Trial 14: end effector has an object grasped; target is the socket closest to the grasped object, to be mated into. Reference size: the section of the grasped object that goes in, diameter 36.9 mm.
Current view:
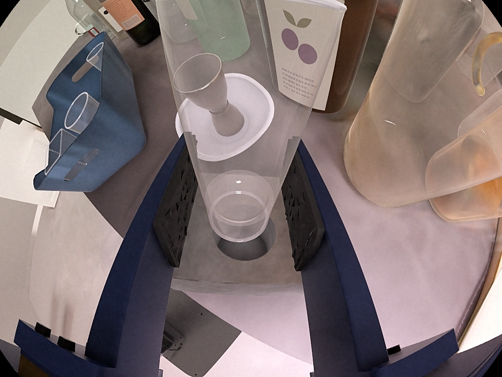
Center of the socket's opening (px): (244, 230)
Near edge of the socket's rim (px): (242, 260)
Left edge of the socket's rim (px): (213, 227)
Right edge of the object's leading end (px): (268, 218)
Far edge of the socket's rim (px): (246, 204)
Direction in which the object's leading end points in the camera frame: [-0.07, 0.61, 0.79]
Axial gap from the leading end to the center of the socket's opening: 13.1 mm
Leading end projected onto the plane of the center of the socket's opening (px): (238, 226)
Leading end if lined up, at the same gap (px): (245, 220)

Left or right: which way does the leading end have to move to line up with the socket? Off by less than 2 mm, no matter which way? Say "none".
Right

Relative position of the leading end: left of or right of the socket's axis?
Left

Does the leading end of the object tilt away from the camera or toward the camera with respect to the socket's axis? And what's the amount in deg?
Away, 1°
